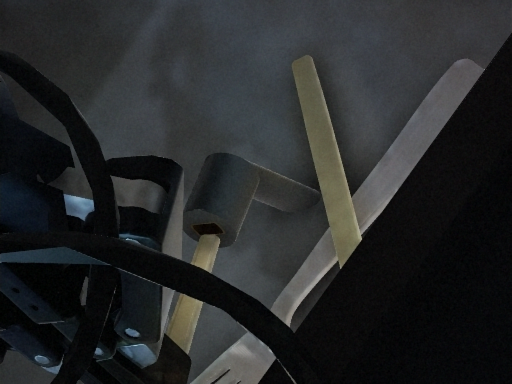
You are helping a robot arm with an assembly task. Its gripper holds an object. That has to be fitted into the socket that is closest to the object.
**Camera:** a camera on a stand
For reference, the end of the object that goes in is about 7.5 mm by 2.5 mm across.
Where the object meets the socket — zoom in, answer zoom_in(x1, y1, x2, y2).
zoom_in(150, 180, 250, 280)
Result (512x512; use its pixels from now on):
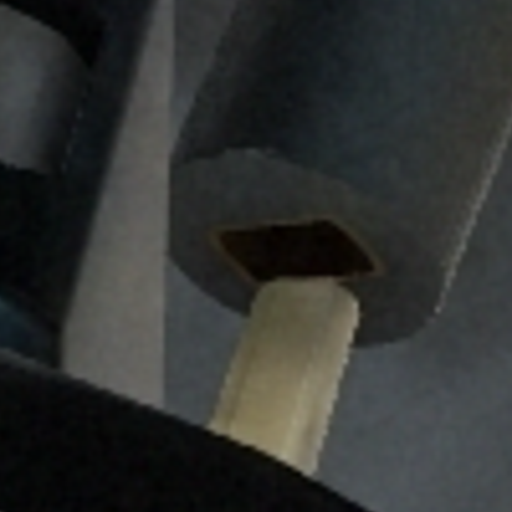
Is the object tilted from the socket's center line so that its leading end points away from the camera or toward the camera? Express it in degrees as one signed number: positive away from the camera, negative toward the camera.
2.9
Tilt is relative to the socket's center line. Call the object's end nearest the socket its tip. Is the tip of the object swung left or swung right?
It's swung left.
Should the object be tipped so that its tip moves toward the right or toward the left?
Its tip should move toward the right.
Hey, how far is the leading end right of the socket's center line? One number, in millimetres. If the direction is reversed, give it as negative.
2.1
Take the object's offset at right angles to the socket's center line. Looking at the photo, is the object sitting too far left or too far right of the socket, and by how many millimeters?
Too far right, 2.1 mm
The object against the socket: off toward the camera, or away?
toward the camera
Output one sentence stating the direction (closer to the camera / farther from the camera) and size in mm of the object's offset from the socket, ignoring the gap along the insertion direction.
The object is 2.2 mm closer to the camera.
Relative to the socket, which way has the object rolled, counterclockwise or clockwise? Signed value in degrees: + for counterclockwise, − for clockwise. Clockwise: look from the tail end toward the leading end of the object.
-15.8
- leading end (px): [313, 289]
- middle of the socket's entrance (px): [295, 252]
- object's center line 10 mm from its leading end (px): [274, 404]
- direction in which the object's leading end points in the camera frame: [0.25, -0.76, 0.61]
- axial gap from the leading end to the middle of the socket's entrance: 3.6 mm
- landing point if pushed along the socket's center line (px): [330, 247]
